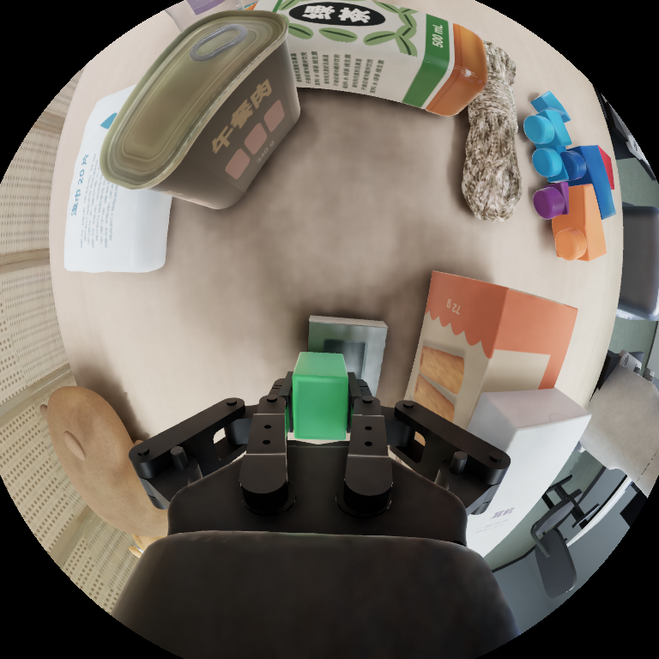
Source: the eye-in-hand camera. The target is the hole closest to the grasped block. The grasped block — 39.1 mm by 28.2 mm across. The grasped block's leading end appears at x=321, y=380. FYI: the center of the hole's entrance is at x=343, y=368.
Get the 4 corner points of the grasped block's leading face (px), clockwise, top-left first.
x=299, y=351, x=344, y=352, x=341, y=406, x=300, y=405
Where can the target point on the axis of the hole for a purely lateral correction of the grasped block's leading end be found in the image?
x=344, y=371
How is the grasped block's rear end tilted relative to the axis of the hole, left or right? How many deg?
1 degree right
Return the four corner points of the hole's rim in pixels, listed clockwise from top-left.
x=323, y=338, x=369, y=341, x=361, y=395, x=319, y=392
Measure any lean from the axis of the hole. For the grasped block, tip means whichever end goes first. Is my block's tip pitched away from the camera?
Yes.
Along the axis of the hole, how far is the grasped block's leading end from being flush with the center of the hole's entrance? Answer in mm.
4.6 mm
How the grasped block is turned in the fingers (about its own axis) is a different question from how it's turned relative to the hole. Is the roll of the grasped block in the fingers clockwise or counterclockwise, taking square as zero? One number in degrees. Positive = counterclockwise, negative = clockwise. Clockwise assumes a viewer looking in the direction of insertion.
-1
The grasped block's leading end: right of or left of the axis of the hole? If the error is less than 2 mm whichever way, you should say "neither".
Left
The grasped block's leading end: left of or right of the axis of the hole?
Left
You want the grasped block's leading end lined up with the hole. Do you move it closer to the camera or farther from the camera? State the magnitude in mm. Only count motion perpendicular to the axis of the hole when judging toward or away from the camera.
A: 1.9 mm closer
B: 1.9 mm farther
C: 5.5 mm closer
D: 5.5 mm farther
C
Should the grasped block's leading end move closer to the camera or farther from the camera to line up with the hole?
Closer
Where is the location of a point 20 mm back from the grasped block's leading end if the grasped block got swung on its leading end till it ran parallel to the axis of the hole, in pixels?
x=320, y=396
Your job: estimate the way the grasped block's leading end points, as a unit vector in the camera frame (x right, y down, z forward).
[-0.02, -0.21, 0.98]
